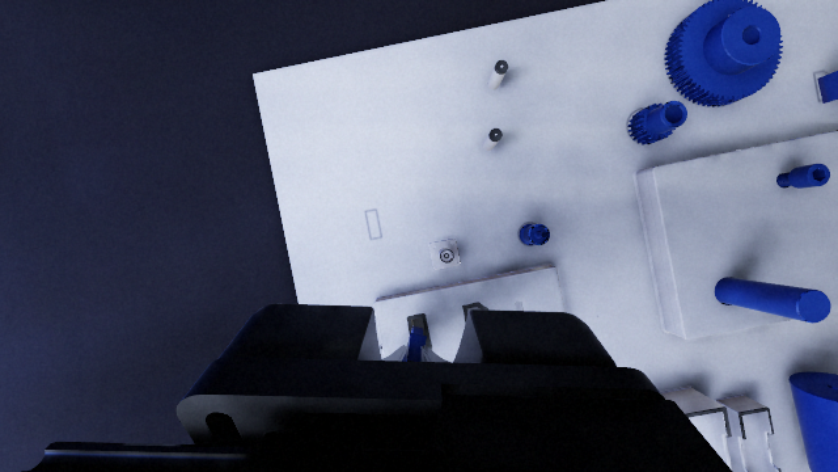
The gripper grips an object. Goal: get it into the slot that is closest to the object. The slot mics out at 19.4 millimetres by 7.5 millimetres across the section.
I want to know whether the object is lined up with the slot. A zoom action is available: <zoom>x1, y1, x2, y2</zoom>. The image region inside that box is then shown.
<zoom>340, 280, 480, 420</zoom>
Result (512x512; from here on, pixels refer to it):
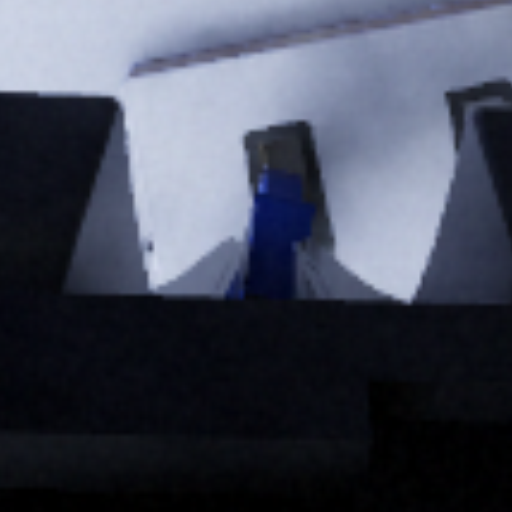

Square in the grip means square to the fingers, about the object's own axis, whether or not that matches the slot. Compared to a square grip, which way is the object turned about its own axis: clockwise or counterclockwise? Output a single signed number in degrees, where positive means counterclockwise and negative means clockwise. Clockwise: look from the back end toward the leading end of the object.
-12

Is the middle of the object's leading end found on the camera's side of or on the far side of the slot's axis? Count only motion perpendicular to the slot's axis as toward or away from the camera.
Far side

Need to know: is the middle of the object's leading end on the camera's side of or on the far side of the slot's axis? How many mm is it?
Far side, 3 mm

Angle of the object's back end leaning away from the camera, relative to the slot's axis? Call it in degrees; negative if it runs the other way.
12

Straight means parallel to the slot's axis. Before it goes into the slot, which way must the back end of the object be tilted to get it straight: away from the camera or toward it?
The back end must be tilted 12° toward the camera.

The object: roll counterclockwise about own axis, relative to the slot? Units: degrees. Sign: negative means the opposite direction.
-25

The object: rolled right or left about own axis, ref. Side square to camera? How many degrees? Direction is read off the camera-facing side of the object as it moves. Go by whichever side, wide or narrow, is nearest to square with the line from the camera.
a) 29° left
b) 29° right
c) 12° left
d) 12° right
d
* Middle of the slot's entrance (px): [288, 196]
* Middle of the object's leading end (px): [270, 219]
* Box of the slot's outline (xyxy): [256, 135, 321, 256]
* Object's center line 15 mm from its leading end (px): [268, 277]
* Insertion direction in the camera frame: [0.01, -0.01, 1.00]
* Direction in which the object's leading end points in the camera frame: [0.01, -0.21, 0.98]
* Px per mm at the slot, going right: 5.8
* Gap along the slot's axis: 3 mm
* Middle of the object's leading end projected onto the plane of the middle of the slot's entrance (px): [271, 211]
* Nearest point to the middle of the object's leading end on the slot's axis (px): [288, 202]
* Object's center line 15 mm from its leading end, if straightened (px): [267, 258]
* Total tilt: 12°
